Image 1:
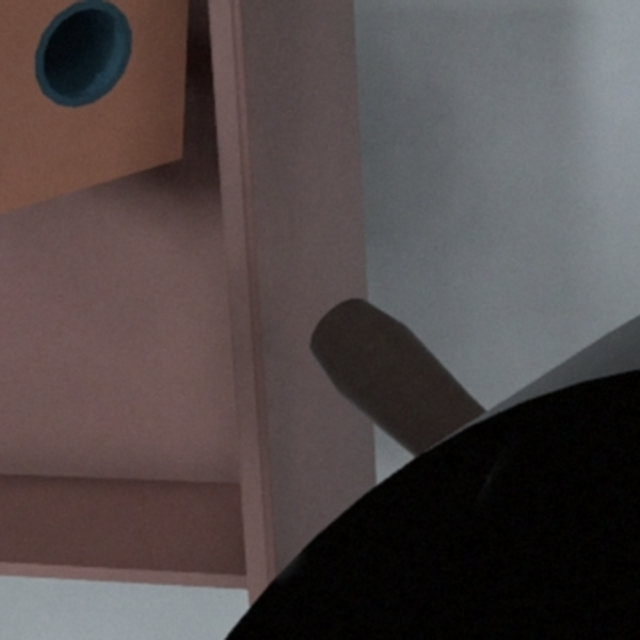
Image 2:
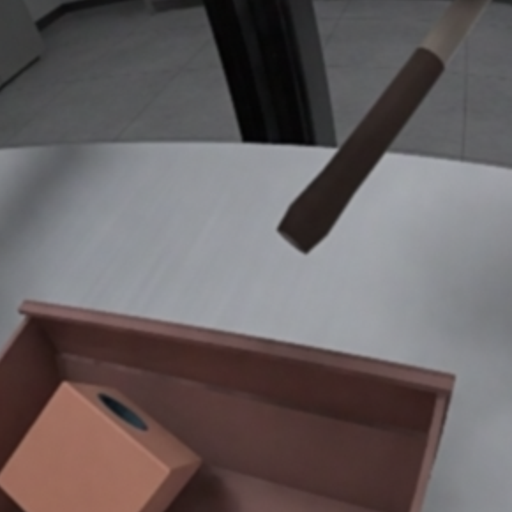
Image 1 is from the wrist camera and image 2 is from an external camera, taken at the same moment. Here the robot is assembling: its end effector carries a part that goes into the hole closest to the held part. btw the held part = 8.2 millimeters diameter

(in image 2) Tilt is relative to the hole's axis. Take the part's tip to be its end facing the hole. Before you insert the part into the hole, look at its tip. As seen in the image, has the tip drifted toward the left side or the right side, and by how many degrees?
The left side, 5 degrees

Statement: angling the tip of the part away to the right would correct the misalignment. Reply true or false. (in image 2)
true

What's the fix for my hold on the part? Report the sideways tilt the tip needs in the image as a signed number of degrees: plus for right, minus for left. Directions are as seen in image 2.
5°

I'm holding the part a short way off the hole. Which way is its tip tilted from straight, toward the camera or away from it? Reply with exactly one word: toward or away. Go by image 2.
away

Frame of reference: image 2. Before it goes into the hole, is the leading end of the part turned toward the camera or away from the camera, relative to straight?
away

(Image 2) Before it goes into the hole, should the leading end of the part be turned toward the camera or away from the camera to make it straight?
toward

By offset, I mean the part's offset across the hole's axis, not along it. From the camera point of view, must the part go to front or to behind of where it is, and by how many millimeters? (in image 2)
To behind, 4 mm

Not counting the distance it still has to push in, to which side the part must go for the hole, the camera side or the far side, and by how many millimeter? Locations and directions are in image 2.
To the far side, 4 mm.

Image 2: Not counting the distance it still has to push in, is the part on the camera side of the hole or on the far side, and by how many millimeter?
On the camera side, 4 mm.

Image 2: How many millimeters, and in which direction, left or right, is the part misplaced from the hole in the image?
7 mm, right

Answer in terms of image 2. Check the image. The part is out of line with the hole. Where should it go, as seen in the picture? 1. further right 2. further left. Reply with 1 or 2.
2
